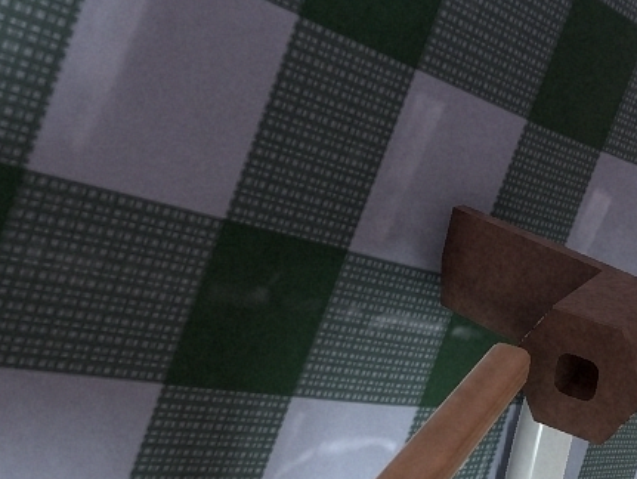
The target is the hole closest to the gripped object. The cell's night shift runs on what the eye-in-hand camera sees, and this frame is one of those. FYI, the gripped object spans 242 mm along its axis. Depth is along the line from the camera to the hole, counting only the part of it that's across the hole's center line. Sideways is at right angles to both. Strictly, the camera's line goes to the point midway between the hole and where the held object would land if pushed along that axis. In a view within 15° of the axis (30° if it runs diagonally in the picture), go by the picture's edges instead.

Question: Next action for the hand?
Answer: Swing the gripped object's back end 7 deg toward the top of the picture and 5 deg away from the viewer, pivoting on its leading end. Shift the gripped object 7.7 mm toward the bottom of the picture and 3.5 mm toward the viewer. Then slide it straight in.
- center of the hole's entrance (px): (576, 377)
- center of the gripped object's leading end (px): (511, 361)
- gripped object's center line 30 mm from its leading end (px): (437, 452)
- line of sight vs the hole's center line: 32 deg
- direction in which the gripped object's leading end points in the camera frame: [0.39, -0.30, 0.87]
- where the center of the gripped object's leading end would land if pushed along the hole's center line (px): (528, 348)
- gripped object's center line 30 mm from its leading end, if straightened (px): (405, 440)
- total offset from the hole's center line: 8.5 mm
